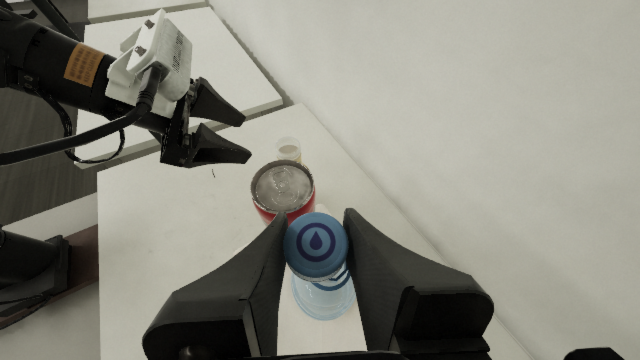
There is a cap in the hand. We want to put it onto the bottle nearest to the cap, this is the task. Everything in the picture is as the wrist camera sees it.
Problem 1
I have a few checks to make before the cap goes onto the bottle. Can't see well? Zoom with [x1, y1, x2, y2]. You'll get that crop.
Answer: [240, 200, 370, 330]
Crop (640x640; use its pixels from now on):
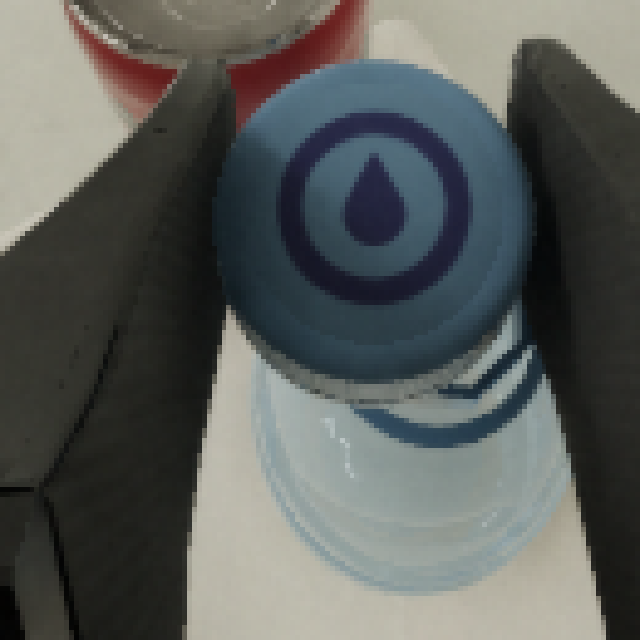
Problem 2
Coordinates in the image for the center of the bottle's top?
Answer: [440, 295]
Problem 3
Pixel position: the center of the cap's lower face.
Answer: [372, 241]
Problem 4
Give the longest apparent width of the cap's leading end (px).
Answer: 307 px
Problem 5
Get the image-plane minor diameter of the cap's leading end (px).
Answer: 298 px
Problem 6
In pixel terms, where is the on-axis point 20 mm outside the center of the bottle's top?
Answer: [451, 254]
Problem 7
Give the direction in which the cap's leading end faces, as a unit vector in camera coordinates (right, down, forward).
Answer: [-0.03, 0.55, 0.83]
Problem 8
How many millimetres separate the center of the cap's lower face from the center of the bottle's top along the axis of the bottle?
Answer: Can't tell exactly from nearly end-on: probably 18 to 33 mm. A look from the side would help.
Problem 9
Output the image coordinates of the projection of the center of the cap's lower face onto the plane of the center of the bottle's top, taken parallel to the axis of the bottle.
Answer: [370, 307]
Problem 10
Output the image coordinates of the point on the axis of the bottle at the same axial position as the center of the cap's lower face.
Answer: [459, 227]
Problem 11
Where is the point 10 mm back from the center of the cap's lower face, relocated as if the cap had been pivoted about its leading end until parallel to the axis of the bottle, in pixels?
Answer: [373, 212]
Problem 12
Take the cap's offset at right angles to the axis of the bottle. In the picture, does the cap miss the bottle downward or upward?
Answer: It misses downward in the picture.
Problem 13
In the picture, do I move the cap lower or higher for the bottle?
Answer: Move it higher in the picture.
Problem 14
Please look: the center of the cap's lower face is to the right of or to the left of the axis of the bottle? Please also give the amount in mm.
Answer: Left, 9.1 mm
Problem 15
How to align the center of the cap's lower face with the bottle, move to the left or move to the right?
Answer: Right
